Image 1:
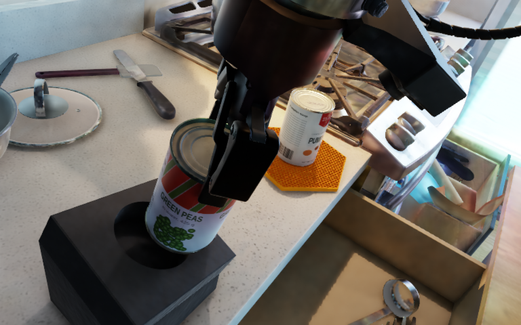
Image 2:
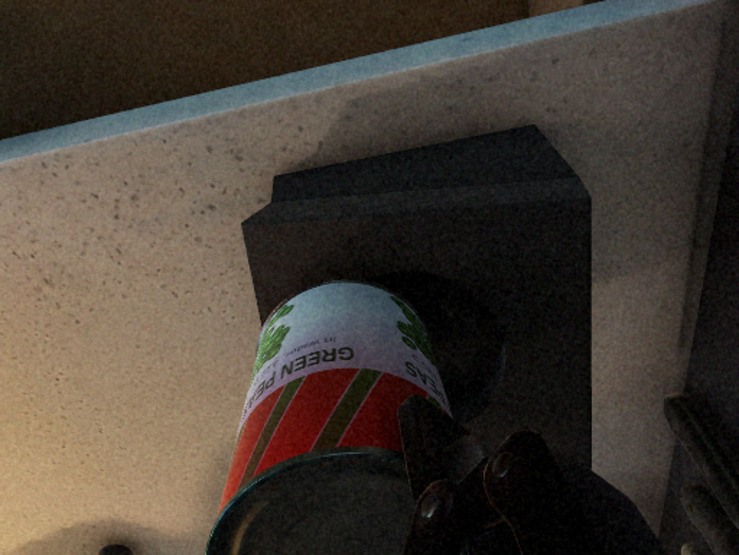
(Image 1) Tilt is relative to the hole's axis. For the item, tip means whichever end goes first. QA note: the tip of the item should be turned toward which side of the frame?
Left
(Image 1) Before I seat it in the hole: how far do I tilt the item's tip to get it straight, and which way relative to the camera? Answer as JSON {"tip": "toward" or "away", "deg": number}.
{"tip": "toward", "deg": 13}
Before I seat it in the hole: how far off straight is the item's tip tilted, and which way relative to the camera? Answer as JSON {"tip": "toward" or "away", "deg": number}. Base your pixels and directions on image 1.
{"tip": "away", "deg": 13}
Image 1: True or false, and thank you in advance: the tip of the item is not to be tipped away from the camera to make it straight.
True
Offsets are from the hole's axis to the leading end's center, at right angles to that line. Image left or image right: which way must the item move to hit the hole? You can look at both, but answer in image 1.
Image left
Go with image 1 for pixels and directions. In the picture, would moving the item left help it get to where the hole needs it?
Yes
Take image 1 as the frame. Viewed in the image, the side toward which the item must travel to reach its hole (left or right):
Left
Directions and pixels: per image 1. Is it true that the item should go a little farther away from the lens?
No
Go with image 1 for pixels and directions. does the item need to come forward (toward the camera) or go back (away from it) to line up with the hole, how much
forward, 23.1 mm
